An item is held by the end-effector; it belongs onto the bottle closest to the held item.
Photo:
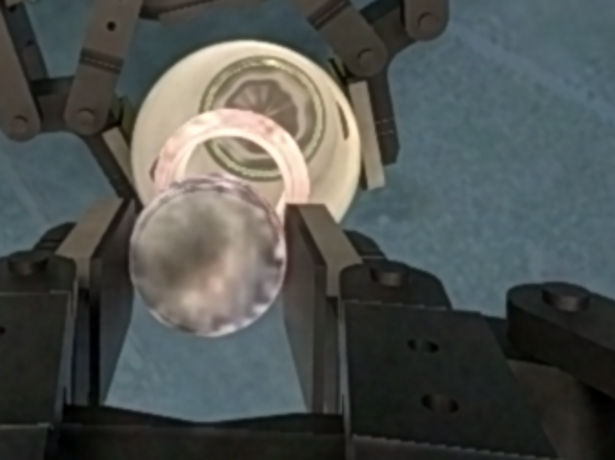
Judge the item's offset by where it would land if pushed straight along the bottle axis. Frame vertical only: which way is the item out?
Toward the bottom

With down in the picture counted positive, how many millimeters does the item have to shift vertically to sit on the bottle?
-9.3 mm

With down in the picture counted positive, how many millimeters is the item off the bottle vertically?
9.3 mm

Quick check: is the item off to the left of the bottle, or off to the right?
It's off to the left.

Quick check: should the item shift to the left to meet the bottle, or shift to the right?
It should shift to the right.
